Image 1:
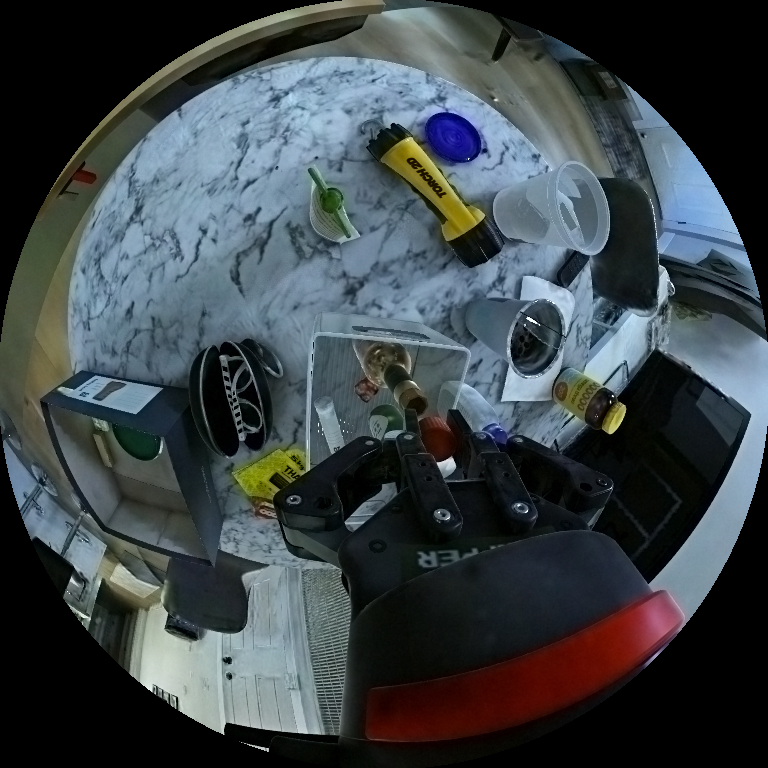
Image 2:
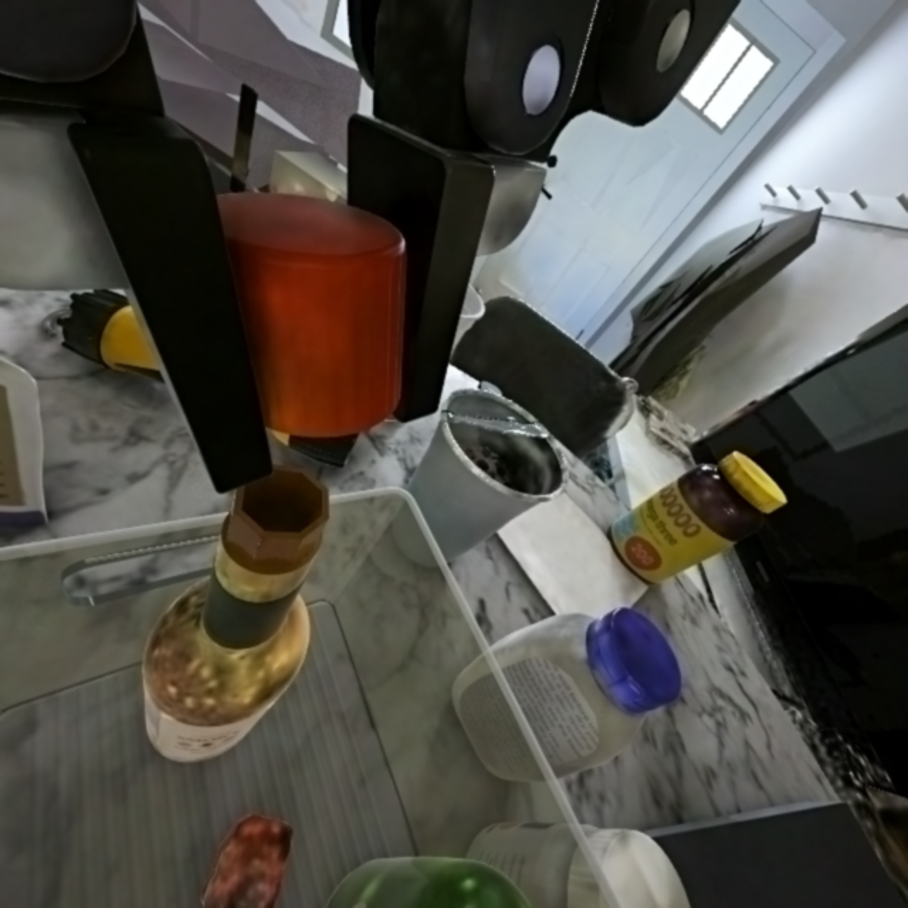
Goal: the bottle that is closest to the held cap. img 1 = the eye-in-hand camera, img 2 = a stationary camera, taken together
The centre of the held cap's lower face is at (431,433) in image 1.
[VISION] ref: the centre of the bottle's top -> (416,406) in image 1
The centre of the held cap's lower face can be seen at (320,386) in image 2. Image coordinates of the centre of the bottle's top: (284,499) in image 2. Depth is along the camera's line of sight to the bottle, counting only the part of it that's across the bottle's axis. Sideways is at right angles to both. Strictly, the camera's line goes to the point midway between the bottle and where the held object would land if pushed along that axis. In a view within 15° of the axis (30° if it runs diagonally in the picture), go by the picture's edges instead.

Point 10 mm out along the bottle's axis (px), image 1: (421,413)
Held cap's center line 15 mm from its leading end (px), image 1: (435,443)
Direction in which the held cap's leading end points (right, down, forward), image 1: [-0.01, -0.25, 0.97]
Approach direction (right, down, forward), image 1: [-0.23, -0.42, 0.88]
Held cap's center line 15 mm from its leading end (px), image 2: (315,282)
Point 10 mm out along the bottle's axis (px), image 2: (295,470)
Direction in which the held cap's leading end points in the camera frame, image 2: [-0.20, 0.70, 0.68]
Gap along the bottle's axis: 0.0321 m
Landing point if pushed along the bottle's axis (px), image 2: (279,505)
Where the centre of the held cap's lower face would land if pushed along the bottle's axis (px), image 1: (414,407)

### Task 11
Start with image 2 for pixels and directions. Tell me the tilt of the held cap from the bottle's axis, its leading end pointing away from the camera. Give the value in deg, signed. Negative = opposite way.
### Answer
-1

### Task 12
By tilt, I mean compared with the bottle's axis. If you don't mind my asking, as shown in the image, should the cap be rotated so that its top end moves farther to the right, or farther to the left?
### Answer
Its top end should move 17° farther to the right.

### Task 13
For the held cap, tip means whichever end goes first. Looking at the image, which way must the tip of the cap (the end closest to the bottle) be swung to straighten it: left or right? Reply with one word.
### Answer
left

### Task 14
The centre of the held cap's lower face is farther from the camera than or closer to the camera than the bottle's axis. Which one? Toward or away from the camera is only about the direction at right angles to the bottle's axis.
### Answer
Closer

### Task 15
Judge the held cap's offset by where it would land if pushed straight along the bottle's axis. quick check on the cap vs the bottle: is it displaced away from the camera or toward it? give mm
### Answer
toward the camera, 1.5 mm

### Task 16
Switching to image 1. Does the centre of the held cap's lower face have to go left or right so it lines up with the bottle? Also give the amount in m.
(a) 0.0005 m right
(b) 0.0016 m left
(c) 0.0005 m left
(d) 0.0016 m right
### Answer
d

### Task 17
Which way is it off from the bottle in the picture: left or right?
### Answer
Left
